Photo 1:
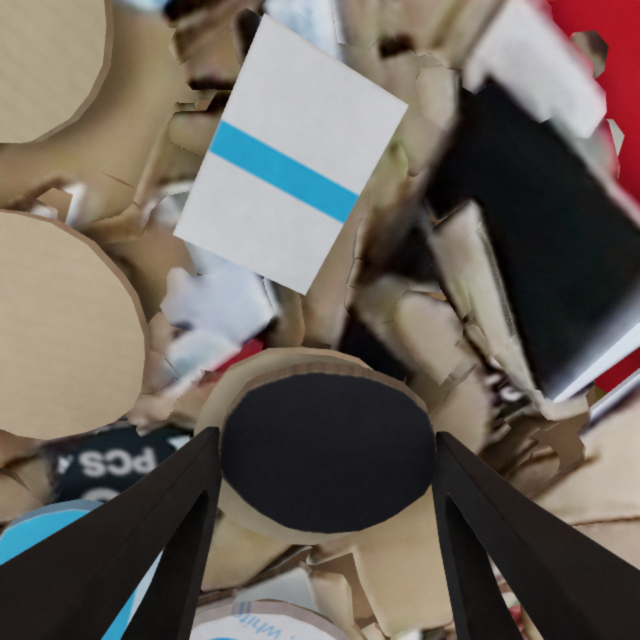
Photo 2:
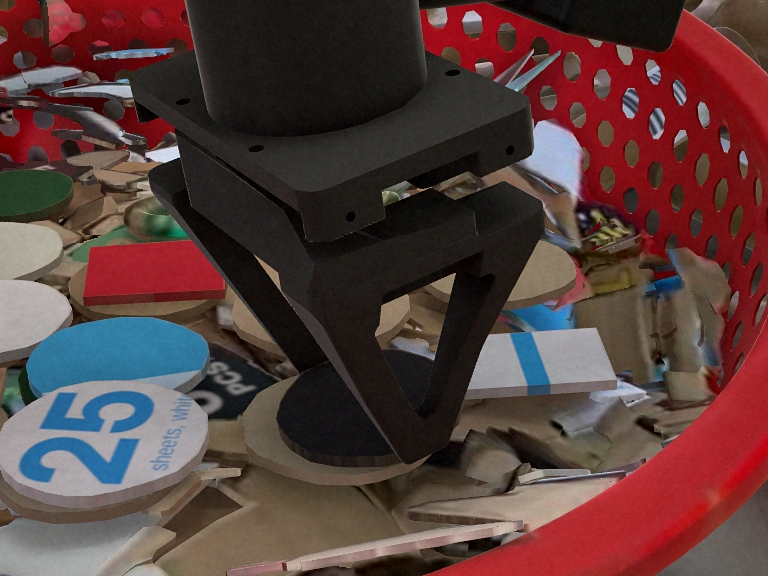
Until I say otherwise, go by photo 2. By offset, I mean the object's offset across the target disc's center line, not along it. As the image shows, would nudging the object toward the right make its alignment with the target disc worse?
Yes
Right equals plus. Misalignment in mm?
7.6 mm
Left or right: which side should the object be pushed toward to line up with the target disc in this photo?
left
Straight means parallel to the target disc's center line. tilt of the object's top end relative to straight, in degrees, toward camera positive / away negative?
+3.3°
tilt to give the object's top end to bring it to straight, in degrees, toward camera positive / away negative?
-3.3°
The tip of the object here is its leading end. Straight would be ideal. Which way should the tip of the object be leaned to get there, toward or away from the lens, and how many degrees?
Toward the lens, 3.3°
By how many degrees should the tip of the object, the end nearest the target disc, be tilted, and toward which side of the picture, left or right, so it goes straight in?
6.0° to the left
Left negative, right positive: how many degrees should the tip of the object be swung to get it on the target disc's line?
-6.0°
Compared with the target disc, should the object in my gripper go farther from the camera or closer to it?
It should go farther from the camera.
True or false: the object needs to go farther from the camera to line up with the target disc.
True
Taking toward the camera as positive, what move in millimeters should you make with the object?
-3.1 mm
